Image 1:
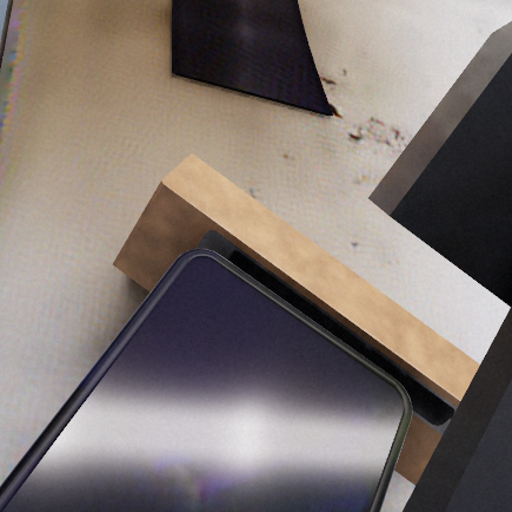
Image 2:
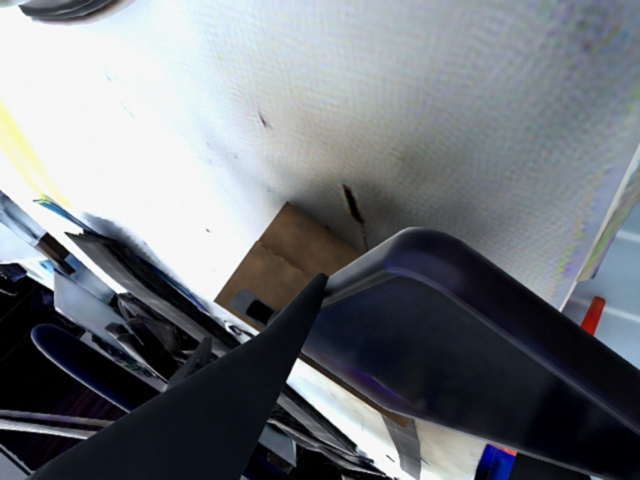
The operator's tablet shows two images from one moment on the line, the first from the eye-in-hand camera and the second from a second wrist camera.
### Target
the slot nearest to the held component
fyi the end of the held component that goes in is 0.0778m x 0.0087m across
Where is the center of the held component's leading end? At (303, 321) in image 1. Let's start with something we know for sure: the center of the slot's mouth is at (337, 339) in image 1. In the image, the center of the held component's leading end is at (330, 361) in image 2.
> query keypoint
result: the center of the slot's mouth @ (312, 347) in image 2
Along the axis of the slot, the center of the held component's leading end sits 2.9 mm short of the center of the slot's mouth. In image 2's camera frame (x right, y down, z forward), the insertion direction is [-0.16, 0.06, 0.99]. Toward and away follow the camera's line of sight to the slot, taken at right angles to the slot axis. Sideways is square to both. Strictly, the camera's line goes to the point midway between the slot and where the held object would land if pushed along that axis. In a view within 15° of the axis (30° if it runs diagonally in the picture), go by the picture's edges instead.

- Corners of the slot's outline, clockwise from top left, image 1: (234, 248), (457, 411), (438, 428), (219, 268)
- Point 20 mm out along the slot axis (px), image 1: (316, 386)
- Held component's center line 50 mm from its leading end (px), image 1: (219, 478)
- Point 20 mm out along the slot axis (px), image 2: (318, 356)
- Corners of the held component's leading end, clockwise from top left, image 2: (279, 316), (388, 391), (380, 406), (270, 330)
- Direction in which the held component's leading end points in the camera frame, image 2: [-0.25, 0.26, 0.93]
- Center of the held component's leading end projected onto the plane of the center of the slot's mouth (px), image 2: (329, 360)
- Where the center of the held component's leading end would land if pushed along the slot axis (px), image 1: (306, 315)

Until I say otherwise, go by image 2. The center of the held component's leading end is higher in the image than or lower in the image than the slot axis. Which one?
Lower

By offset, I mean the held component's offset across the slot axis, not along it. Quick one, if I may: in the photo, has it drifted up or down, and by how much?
Down, 6.7 mm

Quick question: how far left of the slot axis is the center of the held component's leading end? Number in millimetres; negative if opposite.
-9.0

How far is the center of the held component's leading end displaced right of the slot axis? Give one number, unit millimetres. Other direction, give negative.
9.0

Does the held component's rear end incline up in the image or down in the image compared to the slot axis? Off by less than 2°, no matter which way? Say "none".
Up

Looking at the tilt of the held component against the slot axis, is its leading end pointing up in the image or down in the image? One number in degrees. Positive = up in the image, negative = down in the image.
-11

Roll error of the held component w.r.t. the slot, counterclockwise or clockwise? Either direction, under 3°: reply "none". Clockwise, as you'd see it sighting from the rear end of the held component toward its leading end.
none
